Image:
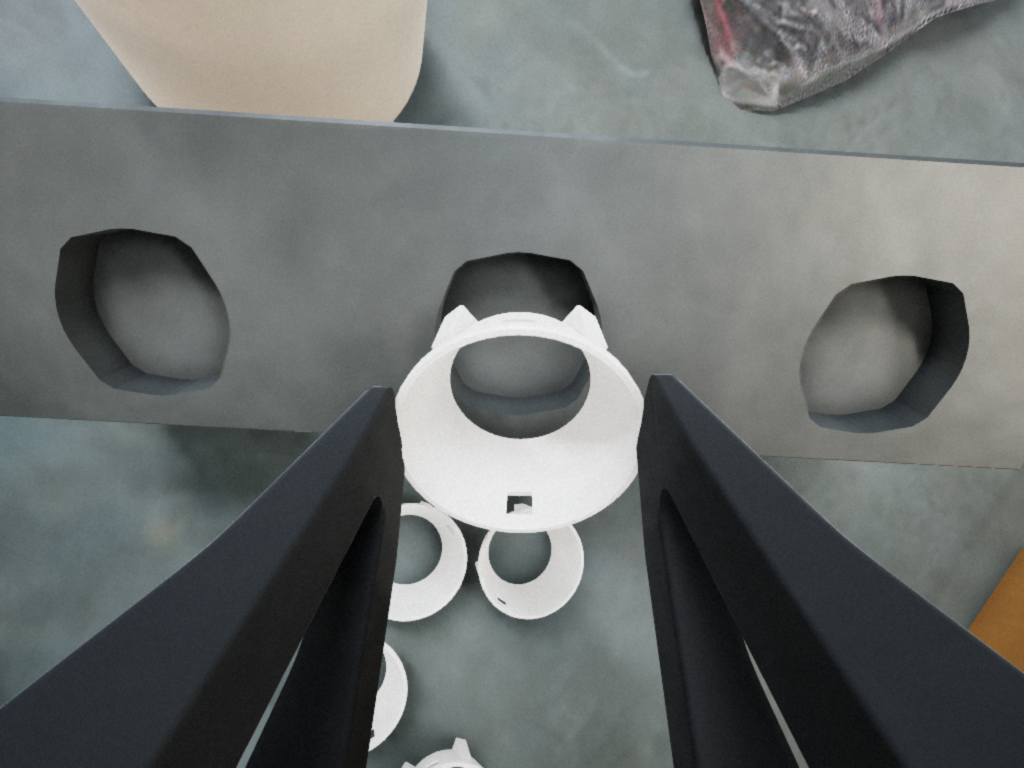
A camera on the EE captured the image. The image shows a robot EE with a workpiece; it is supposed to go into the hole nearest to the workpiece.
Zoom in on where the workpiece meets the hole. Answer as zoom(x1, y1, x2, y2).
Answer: zoom(380, 170, 740, 530)
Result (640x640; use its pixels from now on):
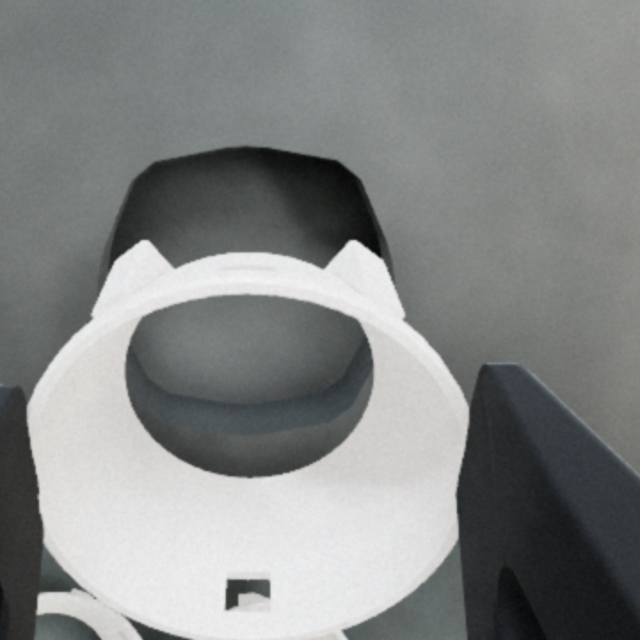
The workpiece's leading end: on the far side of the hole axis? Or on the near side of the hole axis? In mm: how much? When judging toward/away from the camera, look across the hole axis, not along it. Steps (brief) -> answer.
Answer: Leading end at (249, 378), hole at (246, 298)
Gap along the axis ≈ 19.3 mm
Pushed straight in, it lands at (246, 323)
Its miss has a component of 24.7 px to the far side
Scale that way ≈ 8.08 px/mm
Offset = 24.7 / 8.08 = 3.1 mm
So: 3.1 mm to the far side
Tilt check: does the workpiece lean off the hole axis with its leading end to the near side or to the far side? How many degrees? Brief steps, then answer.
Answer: Leading end at (249, 378)
10 mm back along its center line: (248, 436)
If it were straight, that would be at (250, 417)
The difference has a component of 19.7 px to the far side
At about 10.14 px/mm, that's 19.7 / 10.14 = 1.9 mm
Its rear end leans asin(1.9 / 10) = 11° that way, so its leading end points to the near side
So: 11° to the near side
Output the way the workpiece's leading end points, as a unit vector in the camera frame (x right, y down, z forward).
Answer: [0.02, -0.52, 0.85]
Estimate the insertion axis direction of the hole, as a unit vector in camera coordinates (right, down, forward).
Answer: [0.00, -0.35, 0.94]
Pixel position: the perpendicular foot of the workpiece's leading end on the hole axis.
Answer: (248, 350)
